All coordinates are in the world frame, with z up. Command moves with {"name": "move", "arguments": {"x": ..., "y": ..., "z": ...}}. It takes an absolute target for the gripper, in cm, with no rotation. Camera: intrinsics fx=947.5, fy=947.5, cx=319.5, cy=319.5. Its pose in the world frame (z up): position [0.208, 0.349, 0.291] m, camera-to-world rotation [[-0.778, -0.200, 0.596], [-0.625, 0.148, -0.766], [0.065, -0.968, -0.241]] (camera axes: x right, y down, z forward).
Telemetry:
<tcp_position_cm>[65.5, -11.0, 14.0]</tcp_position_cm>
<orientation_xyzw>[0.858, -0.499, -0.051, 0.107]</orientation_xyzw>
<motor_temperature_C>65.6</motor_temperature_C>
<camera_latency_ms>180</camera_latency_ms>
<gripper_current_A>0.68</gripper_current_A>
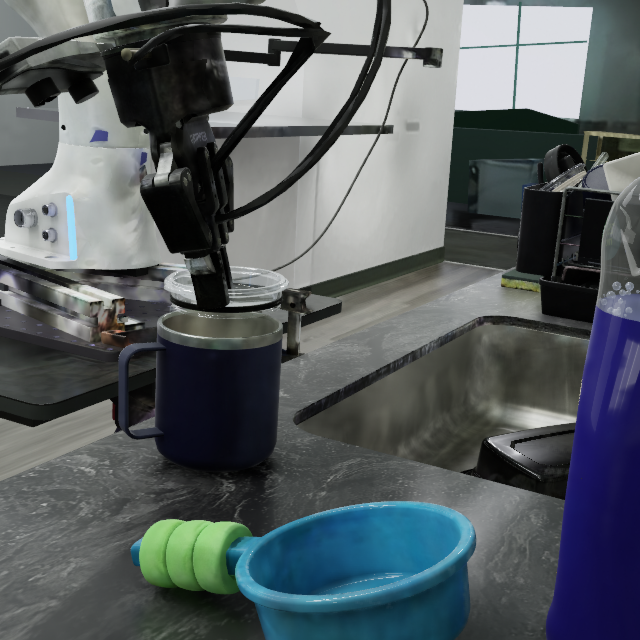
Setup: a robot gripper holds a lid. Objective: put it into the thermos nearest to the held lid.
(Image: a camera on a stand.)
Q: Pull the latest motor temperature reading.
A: 65.6 C
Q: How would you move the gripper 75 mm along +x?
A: {"name": "move", "arguments": {"x": 73.0, "y": -11.0, "z": 14.0}}
